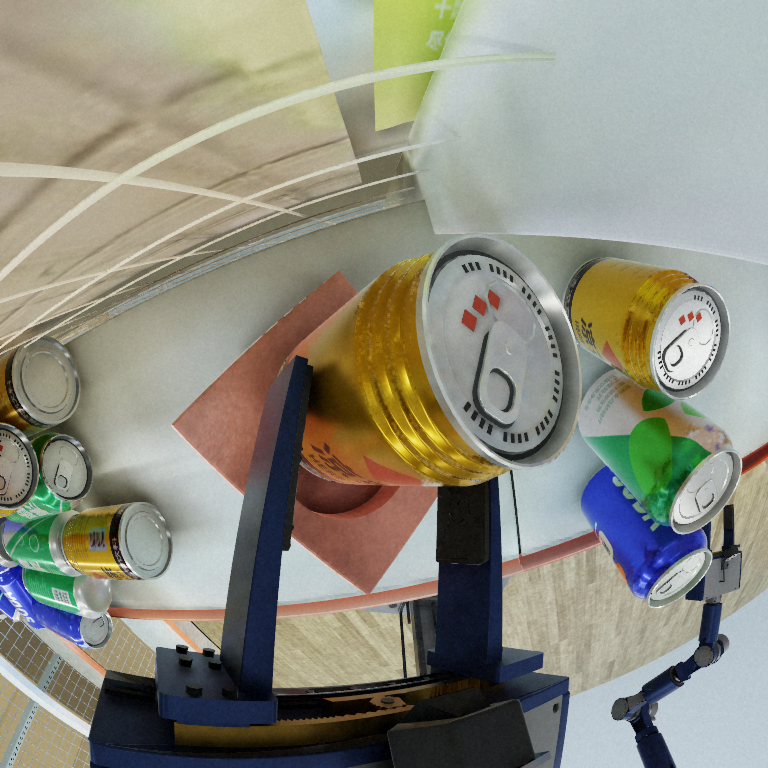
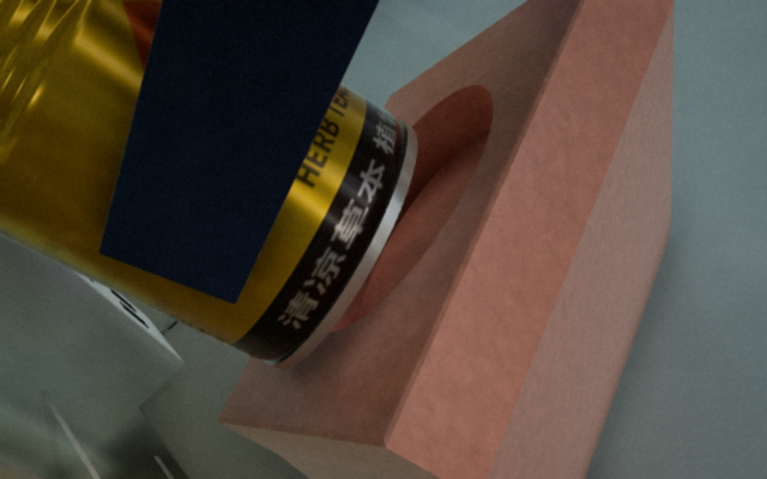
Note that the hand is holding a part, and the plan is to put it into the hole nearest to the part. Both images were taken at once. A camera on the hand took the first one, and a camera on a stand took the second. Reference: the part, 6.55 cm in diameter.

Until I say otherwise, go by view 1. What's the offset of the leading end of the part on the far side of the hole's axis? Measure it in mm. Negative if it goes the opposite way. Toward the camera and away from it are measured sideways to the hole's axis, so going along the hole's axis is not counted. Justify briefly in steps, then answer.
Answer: View 1: leading end at [346, 405], hole at [348, 441]
View 2: leading end at [340, 245], hole at [395, 205]
Let g be the gap along the axis, d the offset away from view 1's camera, and s the offset downward in view 1
s ≈ -15.3 mm
In view 1 it looks -0.7 mm out along the axis: 0.46 g + 0.89 d + 0.09 s = -0.7
In view 2 it looks 5.5 mm out along the axis: 0.95 g + 0.28 d - 0.08 s = 5.5
Solving: g = 5.0 mm, d = -1.8 mm
Answer: -1.8
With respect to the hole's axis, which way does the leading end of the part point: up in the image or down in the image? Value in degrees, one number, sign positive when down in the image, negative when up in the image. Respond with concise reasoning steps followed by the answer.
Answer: Leading end at [346, 405]
50 mm back along its center line: [418, 380]
If it were straight, that would be at [419, 392]
The difference has a component of 11.8 px up in the image
At about 3.18 px/mm, that's 11.8 / 3.18 = 3.7 mm
Its rear end leans asin(3.7 / 50) = 4° that way, so its leading end points down in the image
Answer: +4
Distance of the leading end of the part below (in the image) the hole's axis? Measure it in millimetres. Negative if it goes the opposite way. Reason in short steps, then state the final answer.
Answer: Leading end at [346, 405], hole at [348, 441]
Gap along the axis ≈ 5.0 mm
Pushed straight in, it lands at [341, 406]
Its miss has a component of 35.4 px up in the image
Scale that way ≈ 2.3 px/mm
Offset = 35.4 / 2.3 = 15.4 mm
Answer: -15.4
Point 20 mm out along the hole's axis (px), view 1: [372, 441]
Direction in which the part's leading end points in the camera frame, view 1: [-0.53, 0.21, 0.82]
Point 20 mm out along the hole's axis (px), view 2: [326, 158]
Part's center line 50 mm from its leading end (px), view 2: [147, 139]
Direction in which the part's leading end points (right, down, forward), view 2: [0.84, 0.47, 0.28]
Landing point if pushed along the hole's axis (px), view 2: [357, 255]
